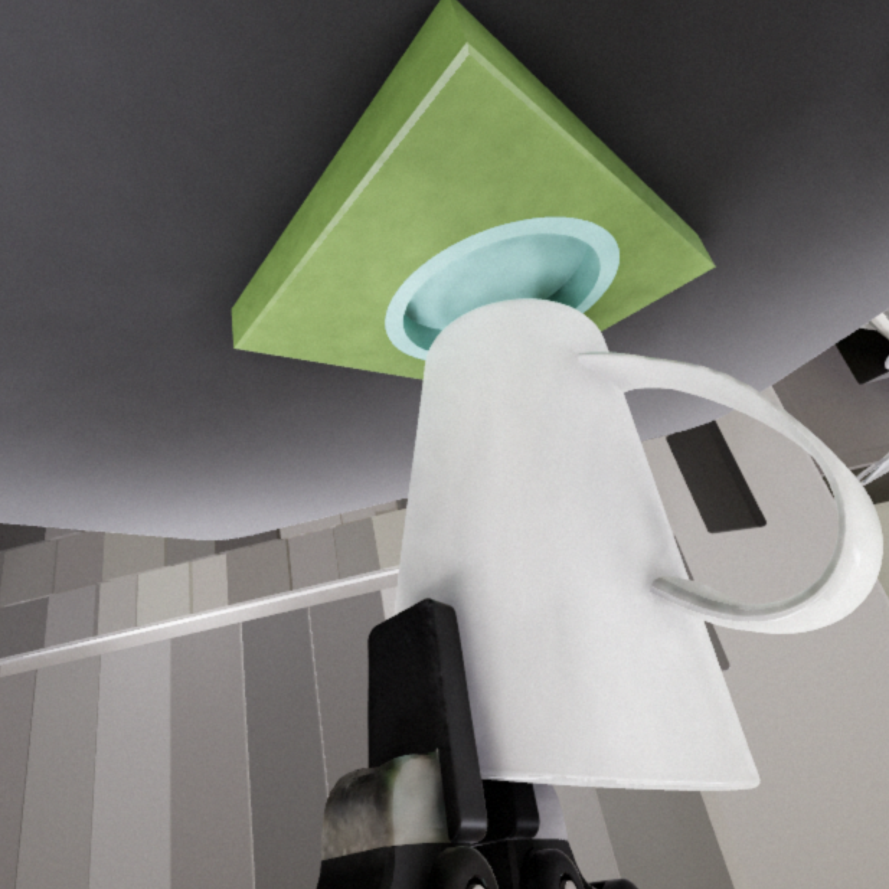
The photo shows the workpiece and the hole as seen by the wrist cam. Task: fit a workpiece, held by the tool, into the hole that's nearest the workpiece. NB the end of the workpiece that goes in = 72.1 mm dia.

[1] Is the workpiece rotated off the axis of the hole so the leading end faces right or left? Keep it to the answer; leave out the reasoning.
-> right
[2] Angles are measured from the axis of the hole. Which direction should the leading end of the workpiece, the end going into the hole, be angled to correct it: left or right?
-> left
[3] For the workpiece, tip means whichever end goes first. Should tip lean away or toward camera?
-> toward
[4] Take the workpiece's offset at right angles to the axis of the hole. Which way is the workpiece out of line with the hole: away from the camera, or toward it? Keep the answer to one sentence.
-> It is out of line away from the camera.
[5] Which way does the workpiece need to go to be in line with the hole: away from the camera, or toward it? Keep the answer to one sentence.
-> It needs to go toward the camera.
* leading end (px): (512, 362)
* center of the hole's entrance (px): (499, 305)
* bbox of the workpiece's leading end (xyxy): [427, 296, 601, 410]
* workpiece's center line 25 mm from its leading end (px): (517, 413)
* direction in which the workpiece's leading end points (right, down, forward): [0.04, -0.80, 0.60]
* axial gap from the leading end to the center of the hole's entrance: 18 mm
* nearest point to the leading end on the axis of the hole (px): (513, 346)
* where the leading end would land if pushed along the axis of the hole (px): (499, 323)
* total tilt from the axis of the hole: 20.0 degrees
